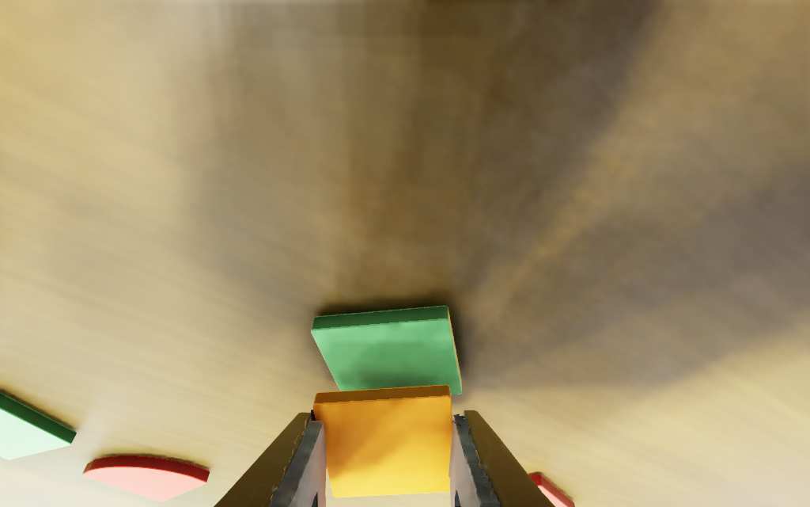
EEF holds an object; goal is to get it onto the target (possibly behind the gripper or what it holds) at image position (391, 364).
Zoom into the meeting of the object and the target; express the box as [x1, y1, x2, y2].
[250, 227, 530, 507]
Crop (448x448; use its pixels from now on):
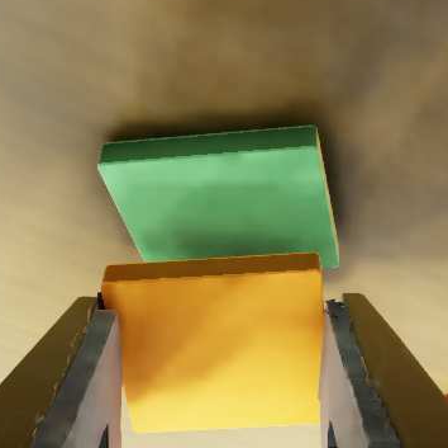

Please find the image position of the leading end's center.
[222, 336]

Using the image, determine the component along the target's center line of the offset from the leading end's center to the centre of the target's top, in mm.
9 mm

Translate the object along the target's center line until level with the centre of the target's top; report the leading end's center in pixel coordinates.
[226, 268]

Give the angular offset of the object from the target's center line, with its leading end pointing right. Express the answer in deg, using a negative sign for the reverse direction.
0

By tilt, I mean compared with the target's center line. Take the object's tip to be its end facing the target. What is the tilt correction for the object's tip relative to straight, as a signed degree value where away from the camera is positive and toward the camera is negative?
-18°

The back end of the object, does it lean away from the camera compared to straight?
No

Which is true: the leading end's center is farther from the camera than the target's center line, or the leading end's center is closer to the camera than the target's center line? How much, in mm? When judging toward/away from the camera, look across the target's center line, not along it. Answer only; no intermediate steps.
Farther, 11 mm

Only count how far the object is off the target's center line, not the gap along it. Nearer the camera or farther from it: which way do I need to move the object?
Nearer the camera.

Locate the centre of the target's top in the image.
[225, 220]

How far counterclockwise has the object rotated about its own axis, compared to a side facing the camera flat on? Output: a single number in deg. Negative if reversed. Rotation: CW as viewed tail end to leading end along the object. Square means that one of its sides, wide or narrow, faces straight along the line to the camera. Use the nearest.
8

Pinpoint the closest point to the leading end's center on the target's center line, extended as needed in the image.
[221, 289]

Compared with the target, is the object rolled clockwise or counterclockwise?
Clockwise

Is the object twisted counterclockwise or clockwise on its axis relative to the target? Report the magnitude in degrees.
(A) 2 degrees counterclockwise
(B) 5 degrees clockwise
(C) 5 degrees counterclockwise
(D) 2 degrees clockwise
B

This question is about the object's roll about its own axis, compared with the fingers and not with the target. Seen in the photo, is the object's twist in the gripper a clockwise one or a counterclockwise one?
It's a counterclockwise twist.

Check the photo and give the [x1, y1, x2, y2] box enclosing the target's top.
[94, 147, 340, 279]

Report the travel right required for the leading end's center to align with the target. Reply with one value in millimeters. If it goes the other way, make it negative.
0

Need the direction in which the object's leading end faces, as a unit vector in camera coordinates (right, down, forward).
[0.01, -0.45, 0.89]
